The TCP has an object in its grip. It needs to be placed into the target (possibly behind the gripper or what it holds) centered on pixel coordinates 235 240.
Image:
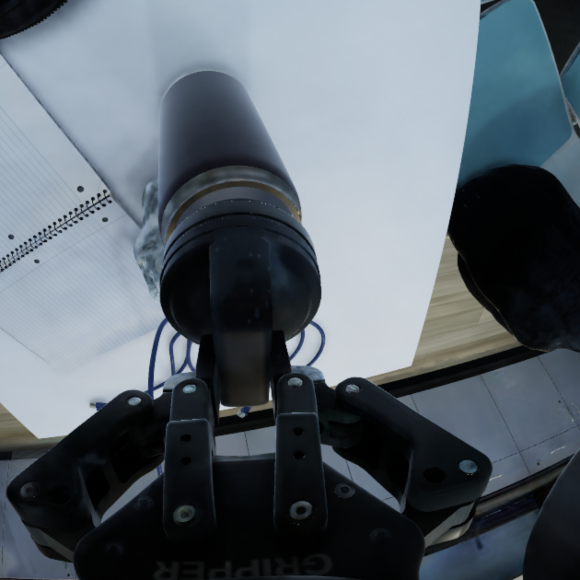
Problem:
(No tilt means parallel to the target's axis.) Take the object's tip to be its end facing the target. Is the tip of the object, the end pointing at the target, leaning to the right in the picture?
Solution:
Yes
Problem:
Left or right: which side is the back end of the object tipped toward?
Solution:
Left
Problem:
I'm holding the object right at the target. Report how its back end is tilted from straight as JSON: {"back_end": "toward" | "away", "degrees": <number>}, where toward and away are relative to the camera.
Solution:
{"back_end": "toward", "degrees": 2}
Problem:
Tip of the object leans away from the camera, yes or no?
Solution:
Yes
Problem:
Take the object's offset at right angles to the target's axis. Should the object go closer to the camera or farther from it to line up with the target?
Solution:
Farther
